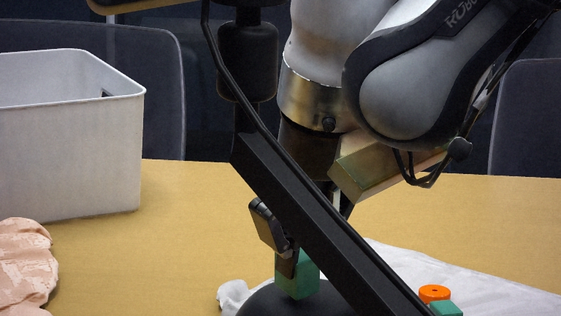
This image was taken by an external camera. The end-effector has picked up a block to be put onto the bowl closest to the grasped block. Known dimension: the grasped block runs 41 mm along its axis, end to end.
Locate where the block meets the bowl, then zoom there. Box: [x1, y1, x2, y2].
[170, 106, 380, 316]
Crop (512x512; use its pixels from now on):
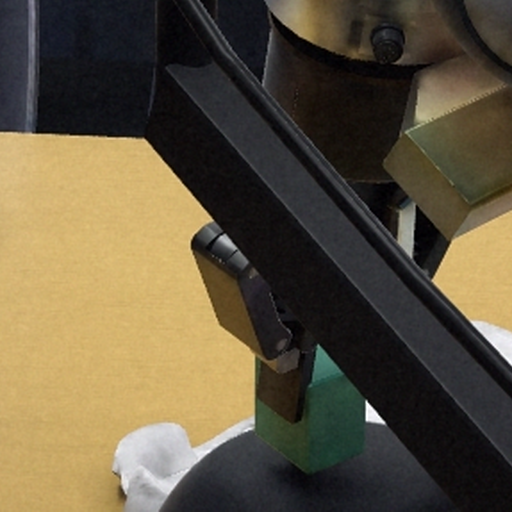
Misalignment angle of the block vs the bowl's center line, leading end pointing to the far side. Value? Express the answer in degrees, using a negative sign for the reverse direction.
+10
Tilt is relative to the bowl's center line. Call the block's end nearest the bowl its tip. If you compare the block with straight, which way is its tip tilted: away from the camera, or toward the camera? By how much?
Away from the camera, 10 degrees
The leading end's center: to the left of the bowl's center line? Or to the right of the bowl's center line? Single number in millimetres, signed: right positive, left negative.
-11.7
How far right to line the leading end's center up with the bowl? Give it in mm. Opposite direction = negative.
+11.7
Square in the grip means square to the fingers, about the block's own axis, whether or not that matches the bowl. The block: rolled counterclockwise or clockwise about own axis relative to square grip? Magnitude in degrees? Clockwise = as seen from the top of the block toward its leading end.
8 degrees clockwise
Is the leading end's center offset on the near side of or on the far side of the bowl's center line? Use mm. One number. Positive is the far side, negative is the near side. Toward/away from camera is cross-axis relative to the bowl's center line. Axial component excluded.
-14.3
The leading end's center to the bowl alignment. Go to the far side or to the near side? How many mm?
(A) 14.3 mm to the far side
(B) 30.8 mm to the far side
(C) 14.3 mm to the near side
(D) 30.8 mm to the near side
A
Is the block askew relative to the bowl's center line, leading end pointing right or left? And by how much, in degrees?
1 degree right
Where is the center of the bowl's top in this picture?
(338, 460)
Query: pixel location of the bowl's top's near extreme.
(337, 507)
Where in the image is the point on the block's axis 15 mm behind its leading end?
(309, 412)
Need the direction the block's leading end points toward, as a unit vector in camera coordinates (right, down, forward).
[-0.01, 0.89, 0.46]
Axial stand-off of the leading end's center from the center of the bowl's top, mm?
12.7 mm
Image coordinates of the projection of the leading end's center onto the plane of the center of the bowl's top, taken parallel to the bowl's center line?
(308, 474)
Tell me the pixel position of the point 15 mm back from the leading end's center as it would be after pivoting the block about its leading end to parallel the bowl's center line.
(310, 409)
